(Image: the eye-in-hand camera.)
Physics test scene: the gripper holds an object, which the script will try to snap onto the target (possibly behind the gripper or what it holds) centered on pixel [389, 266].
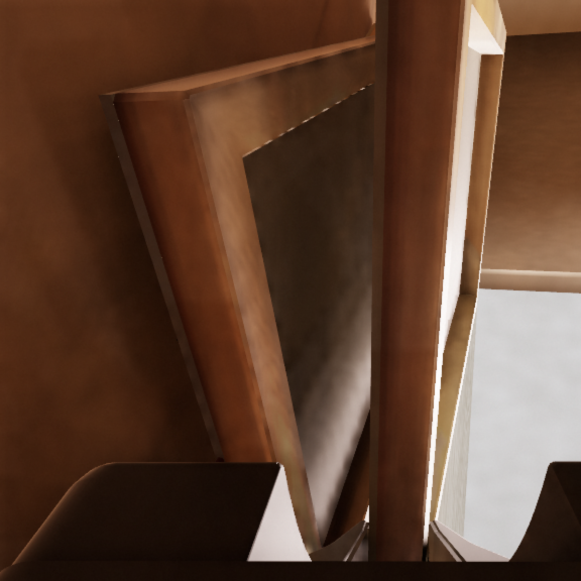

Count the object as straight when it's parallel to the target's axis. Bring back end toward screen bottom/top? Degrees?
Toward screen top, 4.1°

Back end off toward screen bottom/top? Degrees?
Toward screen bottom, 4.1°

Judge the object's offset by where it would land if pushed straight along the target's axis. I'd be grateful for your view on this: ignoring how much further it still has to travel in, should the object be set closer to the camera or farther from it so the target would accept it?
closer

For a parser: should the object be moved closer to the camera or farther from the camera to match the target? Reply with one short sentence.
It should be moved closer to the camera.

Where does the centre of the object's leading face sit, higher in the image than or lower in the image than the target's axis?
higher

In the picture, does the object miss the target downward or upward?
It misses upward in the picture.

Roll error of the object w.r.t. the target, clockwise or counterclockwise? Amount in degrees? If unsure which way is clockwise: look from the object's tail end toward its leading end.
6.2° clockwise

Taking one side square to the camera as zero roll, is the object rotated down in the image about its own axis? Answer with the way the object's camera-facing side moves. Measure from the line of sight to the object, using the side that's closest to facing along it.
yes

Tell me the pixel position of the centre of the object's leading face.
(441, 249)

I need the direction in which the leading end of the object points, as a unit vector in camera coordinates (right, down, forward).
[-0.97, -0.12, 0.21]

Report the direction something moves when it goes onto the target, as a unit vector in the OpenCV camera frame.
[-0.98, -0.05, 0.21]

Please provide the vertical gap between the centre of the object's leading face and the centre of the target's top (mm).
19.3

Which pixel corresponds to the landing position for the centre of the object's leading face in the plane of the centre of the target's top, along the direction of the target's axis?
(395, 247)
